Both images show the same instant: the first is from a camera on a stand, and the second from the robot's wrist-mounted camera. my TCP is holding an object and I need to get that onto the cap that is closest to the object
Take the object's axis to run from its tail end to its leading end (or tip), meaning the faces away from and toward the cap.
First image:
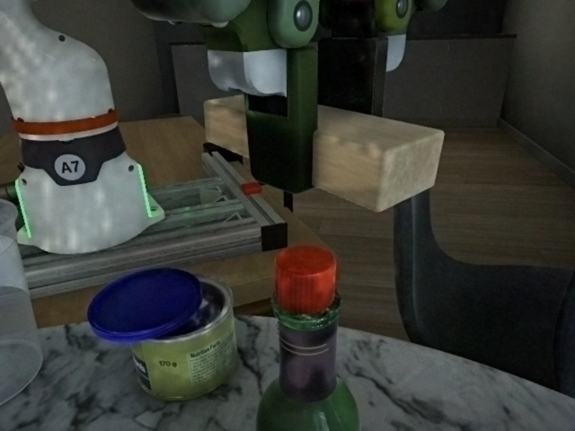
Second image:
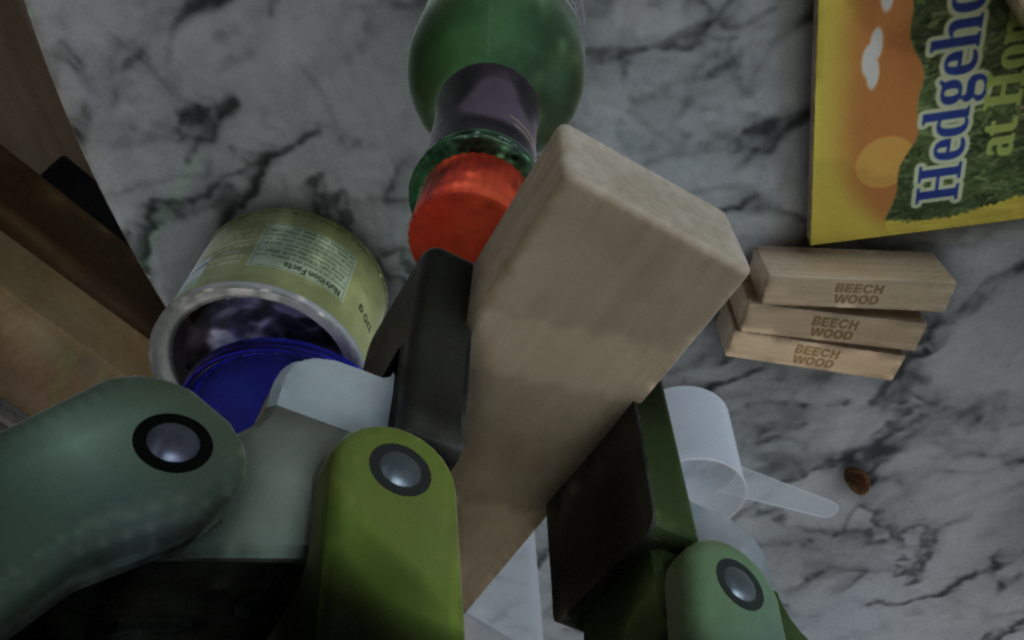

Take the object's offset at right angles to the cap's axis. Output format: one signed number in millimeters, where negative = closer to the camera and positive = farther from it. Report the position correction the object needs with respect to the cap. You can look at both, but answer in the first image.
8.5

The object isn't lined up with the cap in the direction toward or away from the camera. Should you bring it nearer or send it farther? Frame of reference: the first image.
Farther

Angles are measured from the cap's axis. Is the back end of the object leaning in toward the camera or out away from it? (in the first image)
toward
